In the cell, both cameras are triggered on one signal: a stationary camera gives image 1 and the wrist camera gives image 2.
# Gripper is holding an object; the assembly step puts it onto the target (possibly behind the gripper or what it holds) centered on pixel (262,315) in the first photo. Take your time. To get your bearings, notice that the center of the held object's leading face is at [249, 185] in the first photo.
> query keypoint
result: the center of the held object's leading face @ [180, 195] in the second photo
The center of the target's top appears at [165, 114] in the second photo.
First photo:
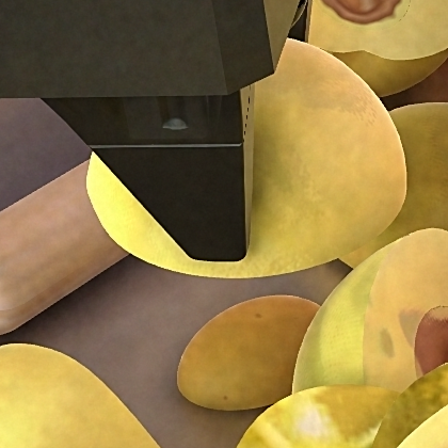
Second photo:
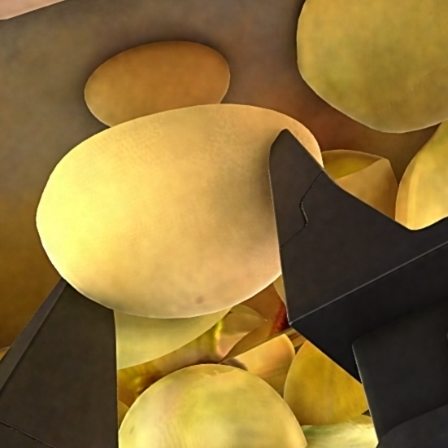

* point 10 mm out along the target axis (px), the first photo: [263, 276]
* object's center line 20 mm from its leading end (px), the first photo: [258, 102]
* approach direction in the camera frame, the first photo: [-0.04, 0.82, 0.57]
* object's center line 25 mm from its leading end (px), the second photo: [204, 282]
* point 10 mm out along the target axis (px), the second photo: [172, 138]
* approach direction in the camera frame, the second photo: [-0.21, -0.73, 0.66]
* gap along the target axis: 32.4 mm
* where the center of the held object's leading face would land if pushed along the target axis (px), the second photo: [155, 110]
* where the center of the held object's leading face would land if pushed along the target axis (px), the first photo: [247, 316]
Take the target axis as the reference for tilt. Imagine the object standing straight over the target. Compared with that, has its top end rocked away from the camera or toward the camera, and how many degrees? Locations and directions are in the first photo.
Toward the camera, 4 degrees.
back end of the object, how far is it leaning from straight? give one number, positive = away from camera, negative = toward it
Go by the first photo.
-4°
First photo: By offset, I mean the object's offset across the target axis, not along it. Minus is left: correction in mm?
3.1 mm
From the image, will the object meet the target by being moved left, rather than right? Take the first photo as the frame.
No
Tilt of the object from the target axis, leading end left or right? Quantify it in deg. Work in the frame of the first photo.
left, 4°
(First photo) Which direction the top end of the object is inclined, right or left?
It is inclined to the right.
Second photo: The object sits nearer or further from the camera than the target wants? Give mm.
Nearer, 2.1 mm.
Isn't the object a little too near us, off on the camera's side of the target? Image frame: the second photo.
Yes
